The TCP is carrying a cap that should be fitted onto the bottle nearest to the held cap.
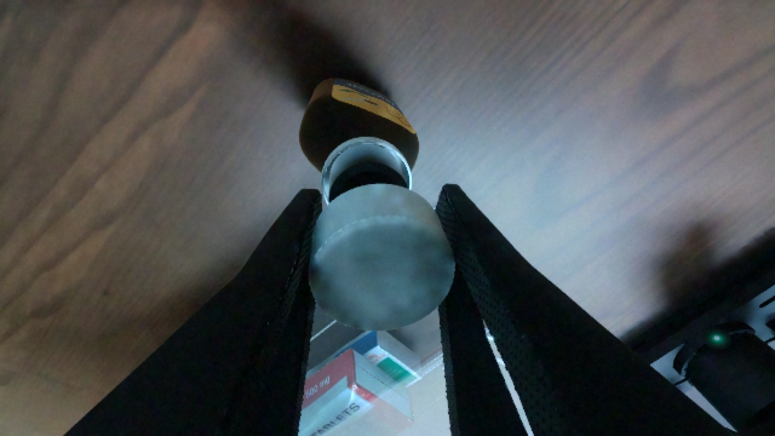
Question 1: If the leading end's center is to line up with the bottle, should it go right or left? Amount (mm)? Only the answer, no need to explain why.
0 mm

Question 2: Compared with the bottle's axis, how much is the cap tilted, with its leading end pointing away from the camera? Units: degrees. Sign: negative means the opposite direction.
0

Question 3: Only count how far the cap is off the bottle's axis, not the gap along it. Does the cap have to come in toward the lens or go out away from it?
out
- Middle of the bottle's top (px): (369, 201)
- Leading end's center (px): (378, 243)
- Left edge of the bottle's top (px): (328, 208)
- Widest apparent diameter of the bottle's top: 82 px
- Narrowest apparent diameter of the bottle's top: 73 px
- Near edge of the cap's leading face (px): (368, 184)
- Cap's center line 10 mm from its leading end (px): (381, 269)
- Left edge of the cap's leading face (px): (313, 253)
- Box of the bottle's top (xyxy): [328, 163, 410, 236]
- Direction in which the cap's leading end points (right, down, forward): [-0.10, -0.49, 0.87]

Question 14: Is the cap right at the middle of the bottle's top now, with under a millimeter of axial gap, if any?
No
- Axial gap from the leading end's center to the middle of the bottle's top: 27 mm
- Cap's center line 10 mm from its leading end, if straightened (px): (382, 268)
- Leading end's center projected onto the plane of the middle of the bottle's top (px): (370, 194)
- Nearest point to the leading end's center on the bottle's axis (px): (377, 251)
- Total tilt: 1°
